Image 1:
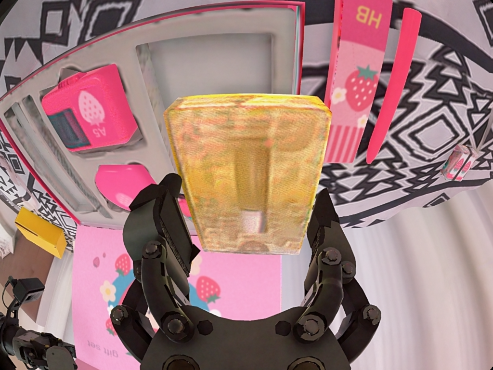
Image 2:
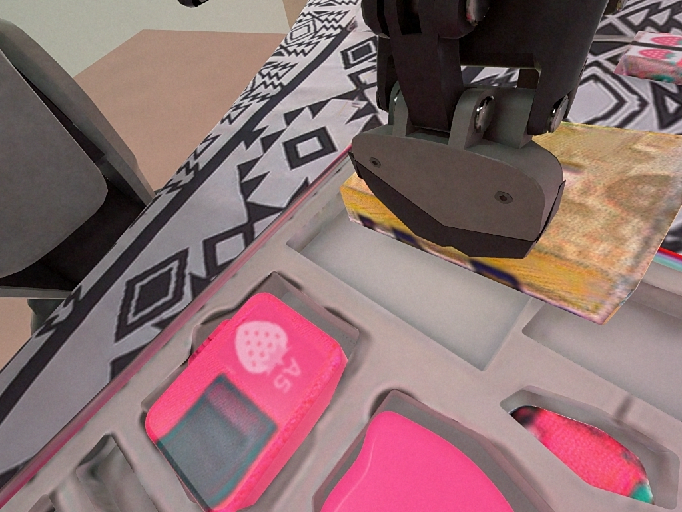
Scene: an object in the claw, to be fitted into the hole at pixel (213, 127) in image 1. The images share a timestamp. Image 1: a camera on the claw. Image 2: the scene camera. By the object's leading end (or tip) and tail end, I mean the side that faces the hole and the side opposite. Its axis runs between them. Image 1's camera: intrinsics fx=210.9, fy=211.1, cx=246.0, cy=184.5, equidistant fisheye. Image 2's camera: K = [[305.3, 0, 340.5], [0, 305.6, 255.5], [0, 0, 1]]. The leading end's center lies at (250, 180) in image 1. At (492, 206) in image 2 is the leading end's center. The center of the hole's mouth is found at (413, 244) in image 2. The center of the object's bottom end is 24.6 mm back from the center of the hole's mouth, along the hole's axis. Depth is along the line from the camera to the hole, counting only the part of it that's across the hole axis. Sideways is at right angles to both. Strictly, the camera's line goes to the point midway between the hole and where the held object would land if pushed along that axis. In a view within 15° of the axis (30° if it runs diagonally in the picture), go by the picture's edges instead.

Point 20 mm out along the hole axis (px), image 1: (209, 145)
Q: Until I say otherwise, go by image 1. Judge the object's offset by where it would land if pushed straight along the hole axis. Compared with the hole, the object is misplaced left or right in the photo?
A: Right
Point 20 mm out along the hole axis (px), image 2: (415, 222)
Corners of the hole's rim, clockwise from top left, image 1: (134, 46), (277, 28), (270, 188), (181, 188)
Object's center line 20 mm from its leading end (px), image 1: (250, 201)
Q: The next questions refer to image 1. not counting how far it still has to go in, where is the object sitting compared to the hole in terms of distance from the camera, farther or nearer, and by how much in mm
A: farther, 22.8 mm
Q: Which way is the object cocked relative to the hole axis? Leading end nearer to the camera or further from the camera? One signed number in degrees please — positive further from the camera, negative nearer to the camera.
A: 9
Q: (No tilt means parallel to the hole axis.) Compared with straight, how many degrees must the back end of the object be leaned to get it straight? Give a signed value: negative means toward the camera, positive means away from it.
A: +9°
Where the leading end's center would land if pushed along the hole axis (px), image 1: (250, 157)
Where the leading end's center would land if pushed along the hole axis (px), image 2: (481, 236)
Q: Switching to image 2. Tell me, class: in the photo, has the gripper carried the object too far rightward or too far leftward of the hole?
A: It has carried it too far rightward.
